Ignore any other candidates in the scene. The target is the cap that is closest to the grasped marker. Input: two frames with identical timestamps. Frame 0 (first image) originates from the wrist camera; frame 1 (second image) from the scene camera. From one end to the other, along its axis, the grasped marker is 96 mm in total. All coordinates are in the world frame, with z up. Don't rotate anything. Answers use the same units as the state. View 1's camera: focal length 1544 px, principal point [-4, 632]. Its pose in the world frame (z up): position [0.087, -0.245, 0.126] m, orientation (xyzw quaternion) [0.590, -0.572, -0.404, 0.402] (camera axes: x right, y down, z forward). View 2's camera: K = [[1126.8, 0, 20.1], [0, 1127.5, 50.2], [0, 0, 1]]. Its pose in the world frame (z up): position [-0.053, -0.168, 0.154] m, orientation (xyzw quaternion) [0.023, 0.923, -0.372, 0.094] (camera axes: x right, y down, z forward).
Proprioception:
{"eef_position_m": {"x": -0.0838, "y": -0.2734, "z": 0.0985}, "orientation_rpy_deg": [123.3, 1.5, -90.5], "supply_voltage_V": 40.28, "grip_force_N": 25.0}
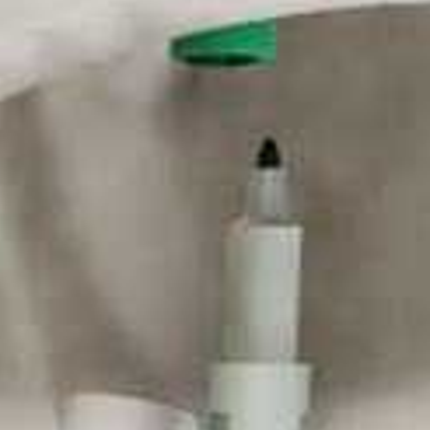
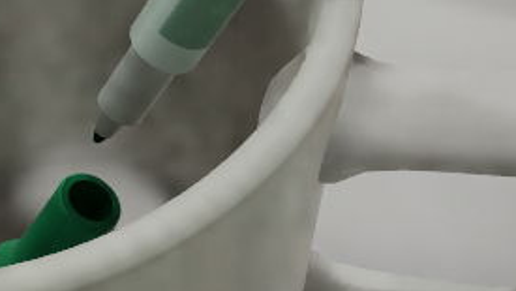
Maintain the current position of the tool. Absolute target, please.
{"x": -0.0838, "y": -0.2734, "z": 0.0985}

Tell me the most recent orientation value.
[123.3, 1.5, -90.5]
